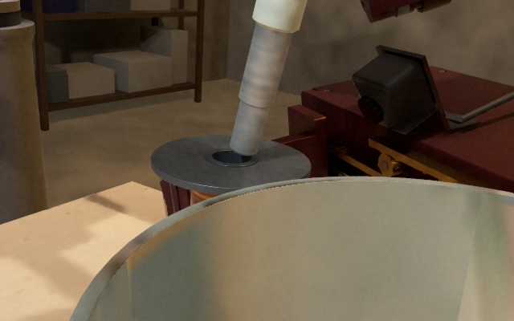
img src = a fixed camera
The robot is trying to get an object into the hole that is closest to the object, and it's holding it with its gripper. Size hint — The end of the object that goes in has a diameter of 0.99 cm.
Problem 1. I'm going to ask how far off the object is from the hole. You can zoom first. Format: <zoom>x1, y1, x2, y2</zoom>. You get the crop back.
<zoom>180, 80, 310, 210</zoom>
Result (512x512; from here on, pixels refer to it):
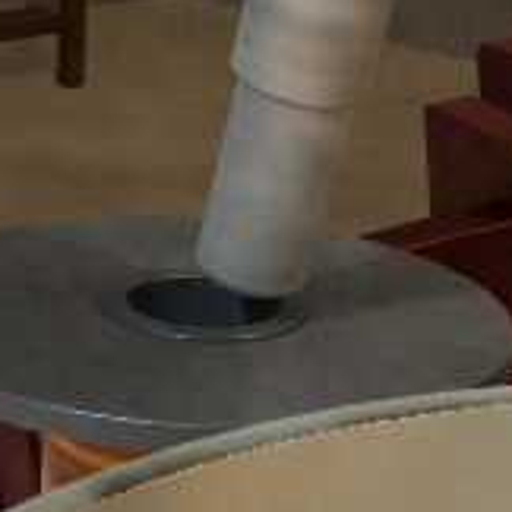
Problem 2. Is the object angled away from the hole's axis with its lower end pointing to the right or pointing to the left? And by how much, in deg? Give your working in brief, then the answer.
Lower end at x=248, y=275
20 mm back along its center line: x=302, y=65
If it were straight, that would be at x=262, y=51
The difference has a component of 40.2 px to the right
At about 11.9 px/mm, that's 40.2 / 11.9 = 3.4 mm
Its top leans asin(3.4 / 20) = 10° that way, so its lower end points to the left
=> Left, 10°
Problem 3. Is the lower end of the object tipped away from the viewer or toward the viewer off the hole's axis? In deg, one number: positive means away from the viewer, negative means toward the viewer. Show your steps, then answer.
If it were straight, the object would be seen about 72° from end-on
It's seen about 65° from end-on
Its top leans 72 - 65 = 7° toward the viewer, so its lower end points away from the viewer
=> 7
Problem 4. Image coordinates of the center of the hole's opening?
x=204, y=301
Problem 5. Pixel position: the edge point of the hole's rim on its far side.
x=206, y=276
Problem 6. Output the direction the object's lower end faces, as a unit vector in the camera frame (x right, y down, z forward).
[-0.24, 0.87, 0.44]
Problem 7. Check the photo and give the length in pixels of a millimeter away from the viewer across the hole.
3.7
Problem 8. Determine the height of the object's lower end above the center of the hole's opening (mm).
2.9 mm
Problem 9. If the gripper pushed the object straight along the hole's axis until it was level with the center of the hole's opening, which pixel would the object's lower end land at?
x=246, y=306
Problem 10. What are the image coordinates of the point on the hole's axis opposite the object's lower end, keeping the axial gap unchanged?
x=206, y=269
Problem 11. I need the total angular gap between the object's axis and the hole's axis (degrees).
12°
